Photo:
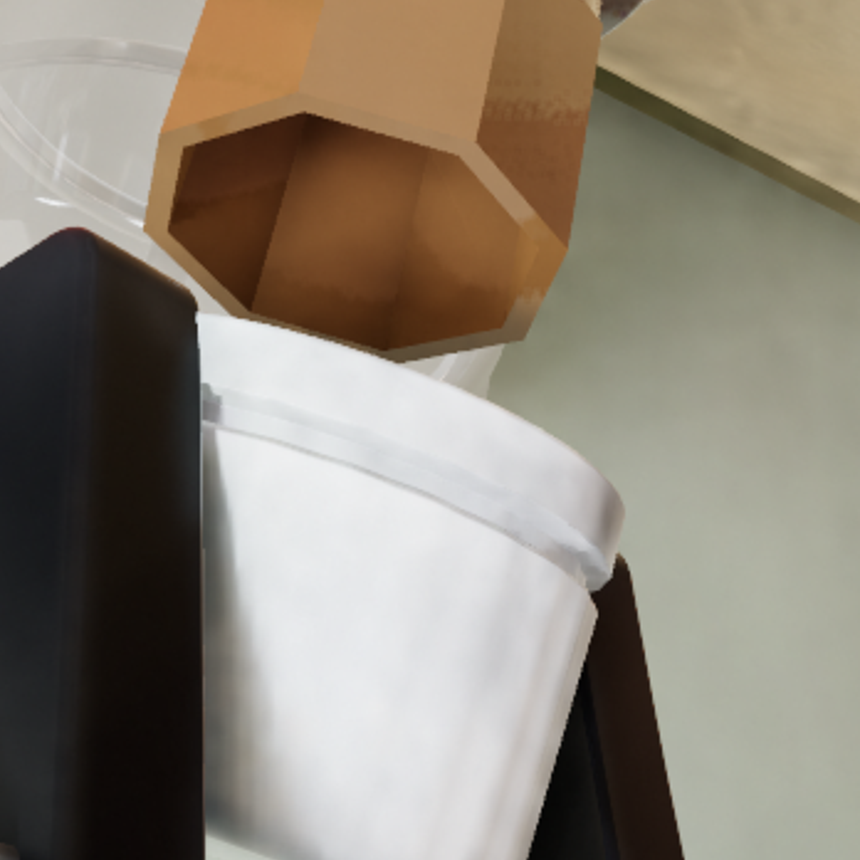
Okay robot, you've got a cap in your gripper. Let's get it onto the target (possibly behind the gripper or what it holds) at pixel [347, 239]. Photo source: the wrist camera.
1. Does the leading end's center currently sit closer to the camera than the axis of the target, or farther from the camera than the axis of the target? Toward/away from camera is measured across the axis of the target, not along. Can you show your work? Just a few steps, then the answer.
Leading end at (333, 426), target at (347, 239)
Gap along the axis ≈ 12.5 mm
Pushed straight on, it lands at (380, 229)
Its miss has a component of 18.4 px closer to the camera
Scale that way ≈ 10.63 px/mm
Offset = 18.4 / 10.63 = 1.7 mm
=> Closer
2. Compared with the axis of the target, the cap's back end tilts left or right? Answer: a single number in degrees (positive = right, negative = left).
-3
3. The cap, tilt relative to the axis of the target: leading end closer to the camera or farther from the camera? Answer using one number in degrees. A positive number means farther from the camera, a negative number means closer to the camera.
-16
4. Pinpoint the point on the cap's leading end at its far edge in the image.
(320, 488)
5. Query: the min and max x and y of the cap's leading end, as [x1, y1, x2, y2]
[55, 301, 627, 535]
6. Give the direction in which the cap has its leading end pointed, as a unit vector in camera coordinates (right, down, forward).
[0.31, -0.85, 0.42]
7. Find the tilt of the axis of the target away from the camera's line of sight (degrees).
55
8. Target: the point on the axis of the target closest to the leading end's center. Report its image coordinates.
(297, 434)
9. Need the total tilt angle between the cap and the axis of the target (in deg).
16
